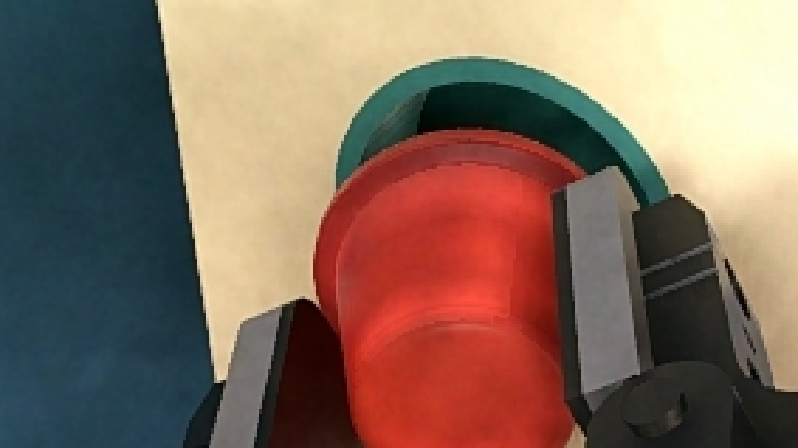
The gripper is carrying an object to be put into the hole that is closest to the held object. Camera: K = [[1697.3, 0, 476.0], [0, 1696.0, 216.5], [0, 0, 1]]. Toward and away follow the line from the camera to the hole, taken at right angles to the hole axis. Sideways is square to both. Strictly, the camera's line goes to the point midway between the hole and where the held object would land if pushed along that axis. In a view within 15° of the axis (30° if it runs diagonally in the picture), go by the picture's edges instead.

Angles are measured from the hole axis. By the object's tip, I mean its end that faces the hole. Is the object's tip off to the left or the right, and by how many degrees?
The left, 19°
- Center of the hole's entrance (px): (503, 236)
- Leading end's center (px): (470, 266)
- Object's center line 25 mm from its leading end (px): (464, 404)
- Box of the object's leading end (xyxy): [315, 128, 626, 392]
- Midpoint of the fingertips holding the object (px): (469, 348)
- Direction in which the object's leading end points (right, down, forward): [0.02, -0.50, 0.87]
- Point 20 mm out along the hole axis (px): (423, 325)
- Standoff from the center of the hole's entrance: 0.82 cm
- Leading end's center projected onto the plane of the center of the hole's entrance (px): (501, 231)
